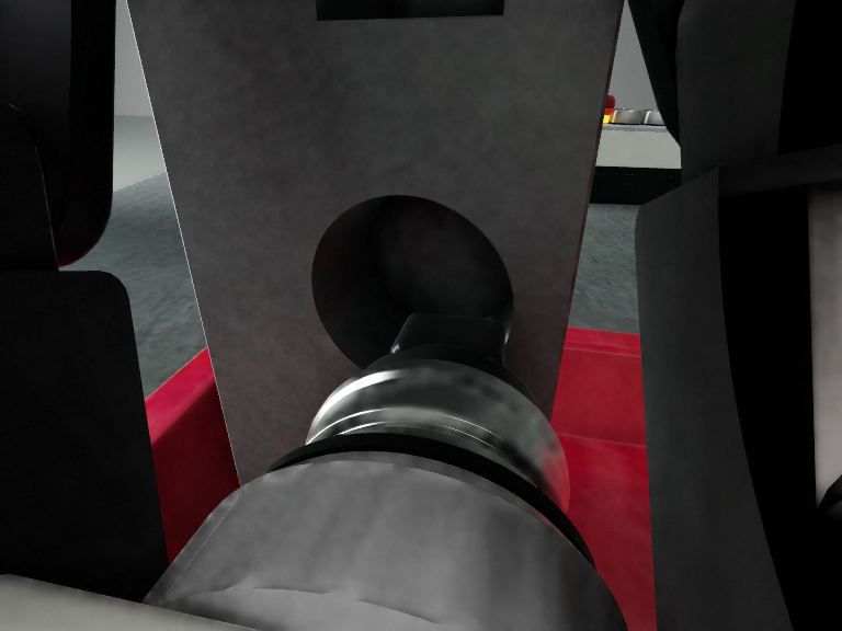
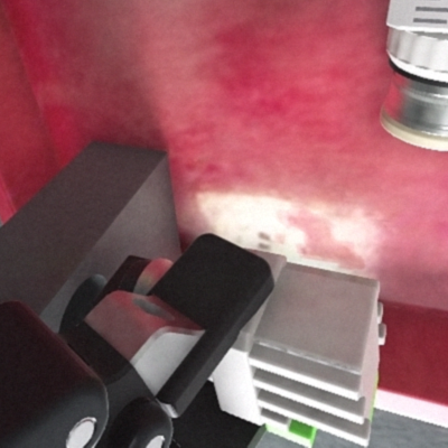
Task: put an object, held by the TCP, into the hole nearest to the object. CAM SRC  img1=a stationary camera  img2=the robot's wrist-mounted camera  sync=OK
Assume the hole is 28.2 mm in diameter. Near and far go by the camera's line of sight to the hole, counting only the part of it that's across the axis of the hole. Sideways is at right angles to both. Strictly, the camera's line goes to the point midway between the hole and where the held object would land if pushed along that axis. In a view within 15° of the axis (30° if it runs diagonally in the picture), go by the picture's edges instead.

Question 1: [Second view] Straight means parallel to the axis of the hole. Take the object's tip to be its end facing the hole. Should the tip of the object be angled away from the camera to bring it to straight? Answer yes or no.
no
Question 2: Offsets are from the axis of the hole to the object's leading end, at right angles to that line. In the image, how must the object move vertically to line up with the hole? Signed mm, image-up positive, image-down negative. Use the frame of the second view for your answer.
-11 mm
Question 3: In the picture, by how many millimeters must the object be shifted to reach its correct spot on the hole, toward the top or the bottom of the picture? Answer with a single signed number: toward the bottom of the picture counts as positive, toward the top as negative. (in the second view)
+11 mm
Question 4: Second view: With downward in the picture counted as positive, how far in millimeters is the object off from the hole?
-11 mm
